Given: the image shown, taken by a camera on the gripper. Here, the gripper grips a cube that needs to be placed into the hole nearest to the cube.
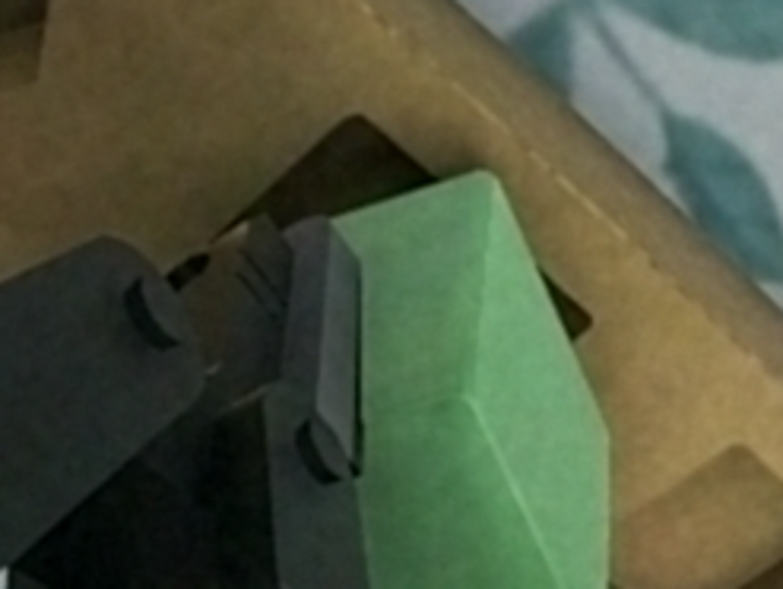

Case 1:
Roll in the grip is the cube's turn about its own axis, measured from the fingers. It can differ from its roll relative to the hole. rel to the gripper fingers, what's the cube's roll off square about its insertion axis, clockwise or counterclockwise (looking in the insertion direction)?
clockwise

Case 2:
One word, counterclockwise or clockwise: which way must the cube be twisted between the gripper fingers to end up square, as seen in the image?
counterclockwise

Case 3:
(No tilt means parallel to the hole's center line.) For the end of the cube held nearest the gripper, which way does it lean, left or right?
left

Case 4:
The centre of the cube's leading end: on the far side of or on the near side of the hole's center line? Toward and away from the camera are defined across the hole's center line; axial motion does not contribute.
Far side

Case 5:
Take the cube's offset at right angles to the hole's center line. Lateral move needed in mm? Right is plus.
-4.3 mm

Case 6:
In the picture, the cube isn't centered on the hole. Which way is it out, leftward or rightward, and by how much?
Rightward, 4.3 mm

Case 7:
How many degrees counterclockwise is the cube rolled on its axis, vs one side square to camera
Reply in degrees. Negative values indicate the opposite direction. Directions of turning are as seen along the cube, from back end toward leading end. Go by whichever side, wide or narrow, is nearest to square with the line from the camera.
+33

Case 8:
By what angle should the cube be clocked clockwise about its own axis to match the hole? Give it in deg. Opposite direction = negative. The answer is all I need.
-21

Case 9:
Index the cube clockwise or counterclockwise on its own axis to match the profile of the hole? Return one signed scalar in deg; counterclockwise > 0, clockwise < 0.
+21

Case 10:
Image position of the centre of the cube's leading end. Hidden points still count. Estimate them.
(397, 353)

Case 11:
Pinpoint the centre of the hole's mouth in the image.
(359, 323)

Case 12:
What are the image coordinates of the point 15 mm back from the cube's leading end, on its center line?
(381, 438)

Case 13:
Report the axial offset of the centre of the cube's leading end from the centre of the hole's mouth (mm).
4.7

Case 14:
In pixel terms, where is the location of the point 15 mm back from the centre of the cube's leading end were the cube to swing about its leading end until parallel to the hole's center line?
(401, 441)

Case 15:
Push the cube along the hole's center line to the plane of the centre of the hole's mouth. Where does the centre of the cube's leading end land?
(396, 328)
